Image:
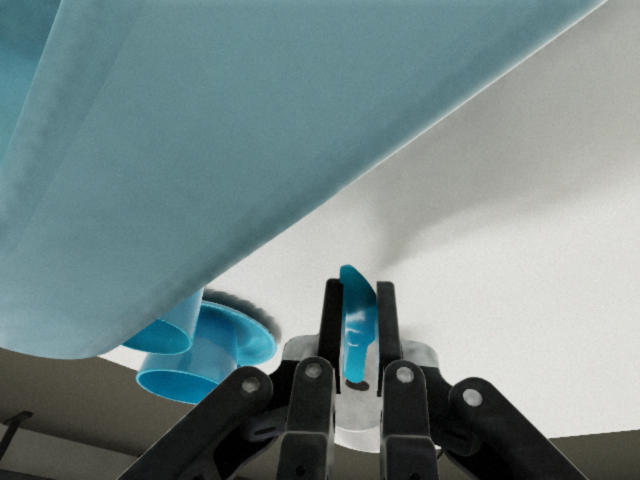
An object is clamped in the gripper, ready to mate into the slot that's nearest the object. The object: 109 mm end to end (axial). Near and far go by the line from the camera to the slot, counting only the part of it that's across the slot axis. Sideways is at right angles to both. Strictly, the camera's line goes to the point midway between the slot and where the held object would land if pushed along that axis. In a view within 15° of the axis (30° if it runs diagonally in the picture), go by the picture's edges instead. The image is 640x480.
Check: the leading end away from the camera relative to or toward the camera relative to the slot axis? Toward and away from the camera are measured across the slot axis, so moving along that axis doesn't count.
toward
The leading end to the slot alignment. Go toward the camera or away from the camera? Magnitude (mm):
away, 3.0 mm
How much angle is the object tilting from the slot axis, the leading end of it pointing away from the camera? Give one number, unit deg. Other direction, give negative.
5
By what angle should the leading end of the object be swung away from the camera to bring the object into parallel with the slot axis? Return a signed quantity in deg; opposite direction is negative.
-5
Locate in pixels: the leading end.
[353, 380]
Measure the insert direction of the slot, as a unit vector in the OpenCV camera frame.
[0.23, 0.63, 0.74]
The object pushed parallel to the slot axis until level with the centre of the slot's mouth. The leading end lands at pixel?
[357, 390]
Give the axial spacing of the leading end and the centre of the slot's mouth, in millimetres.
14.8 mm
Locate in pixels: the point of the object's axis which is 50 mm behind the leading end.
[355, 341]
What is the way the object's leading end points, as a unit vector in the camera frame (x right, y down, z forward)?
[0.04, 0.63, 0.78]
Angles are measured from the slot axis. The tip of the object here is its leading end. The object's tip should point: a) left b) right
b
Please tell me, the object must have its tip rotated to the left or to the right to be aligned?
To the right.
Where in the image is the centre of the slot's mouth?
[357, 384]
